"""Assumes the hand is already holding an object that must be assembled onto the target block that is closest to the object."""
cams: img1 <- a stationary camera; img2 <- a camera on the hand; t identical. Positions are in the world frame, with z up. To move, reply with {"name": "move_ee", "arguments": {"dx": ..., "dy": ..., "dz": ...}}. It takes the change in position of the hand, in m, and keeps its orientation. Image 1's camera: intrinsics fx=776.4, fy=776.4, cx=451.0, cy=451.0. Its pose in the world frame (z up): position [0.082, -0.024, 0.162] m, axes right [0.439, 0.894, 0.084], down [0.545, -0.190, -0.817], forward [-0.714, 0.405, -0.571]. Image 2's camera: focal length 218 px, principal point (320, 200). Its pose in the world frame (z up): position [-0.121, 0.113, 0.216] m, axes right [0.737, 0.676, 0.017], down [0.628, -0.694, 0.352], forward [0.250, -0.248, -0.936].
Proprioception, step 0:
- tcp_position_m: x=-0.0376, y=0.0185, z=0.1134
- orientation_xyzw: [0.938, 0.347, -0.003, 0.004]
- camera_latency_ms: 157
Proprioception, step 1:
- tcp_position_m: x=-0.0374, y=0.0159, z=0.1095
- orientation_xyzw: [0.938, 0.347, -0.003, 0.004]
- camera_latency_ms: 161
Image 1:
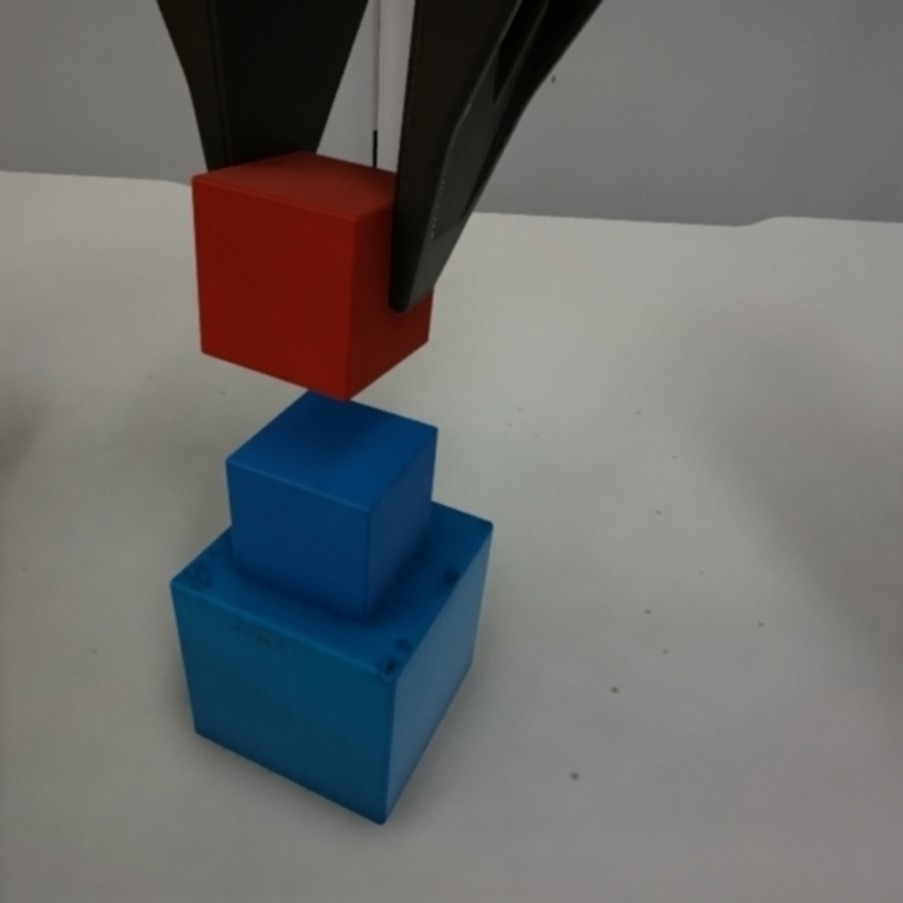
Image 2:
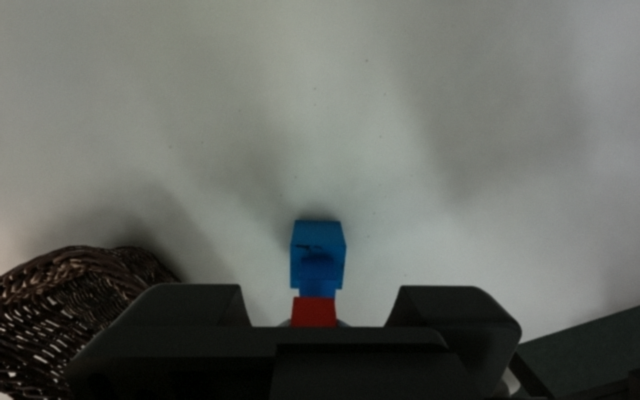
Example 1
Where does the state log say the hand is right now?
x=-0.0374, y=0.0159, z=0.1095

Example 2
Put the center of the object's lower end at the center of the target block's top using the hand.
{"name": "move_ee", "arguments": {"dx": 0.0027, "dy": 0.0020, "dz": -0.0184}}

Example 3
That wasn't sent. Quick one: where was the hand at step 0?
x=-0.0376, y=0.0185, z=0.1134

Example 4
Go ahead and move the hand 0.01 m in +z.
{"name": "move_ee", "arguments": {"dx": 0.0000, "dy": 0.0000, "dz": 0.0100}}
